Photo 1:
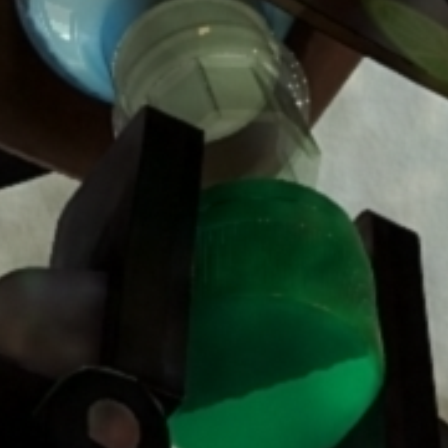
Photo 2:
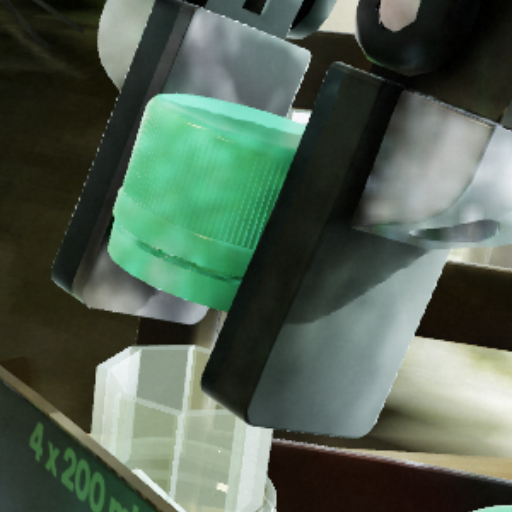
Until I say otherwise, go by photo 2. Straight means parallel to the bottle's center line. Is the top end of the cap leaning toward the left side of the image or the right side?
Right side
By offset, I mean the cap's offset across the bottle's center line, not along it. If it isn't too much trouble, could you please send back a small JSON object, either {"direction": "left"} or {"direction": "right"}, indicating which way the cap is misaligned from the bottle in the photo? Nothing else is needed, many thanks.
{"direction": "right"}
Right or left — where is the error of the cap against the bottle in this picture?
Right
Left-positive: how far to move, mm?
1.6 mm
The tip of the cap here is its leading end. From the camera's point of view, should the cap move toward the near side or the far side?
Toward the near side.
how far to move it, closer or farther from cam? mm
closer, 3.7 mm
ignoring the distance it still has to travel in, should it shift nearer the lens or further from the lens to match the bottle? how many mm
nearer the lens, 3.7 mm
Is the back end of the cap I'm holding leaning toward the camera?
No.
